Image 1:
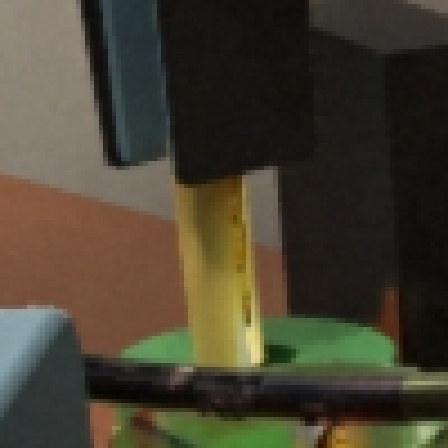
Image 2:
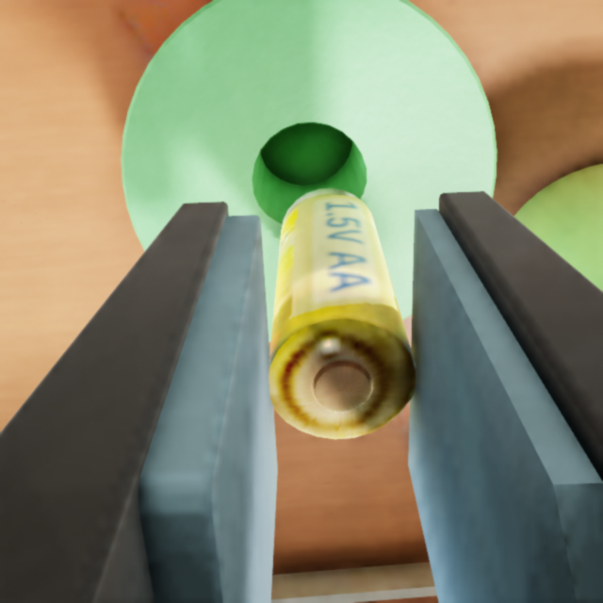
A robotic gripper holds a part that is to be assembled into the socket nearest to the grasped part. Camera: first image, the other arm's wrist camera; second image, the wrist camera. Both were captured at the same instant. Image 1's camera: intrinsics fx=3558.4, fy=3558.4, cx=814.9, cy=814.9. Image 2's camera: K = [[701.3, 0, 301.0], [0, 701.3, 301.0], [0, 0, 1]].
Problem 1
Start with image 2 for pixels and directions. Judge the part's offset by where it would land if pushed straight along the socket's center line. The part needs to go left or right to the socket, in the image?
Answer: Left
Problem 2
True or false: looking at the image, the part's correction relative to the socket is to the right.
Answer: False
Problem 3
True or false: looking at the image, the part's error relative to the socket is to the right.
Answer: True
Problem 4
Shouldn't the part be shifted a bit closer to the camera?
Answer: Yes
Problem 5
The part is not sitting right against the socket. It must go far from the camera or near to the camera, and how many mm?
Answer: Near to the camera, by 8 mm.
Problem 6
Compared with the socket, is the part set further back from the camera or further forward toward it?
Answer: Further back
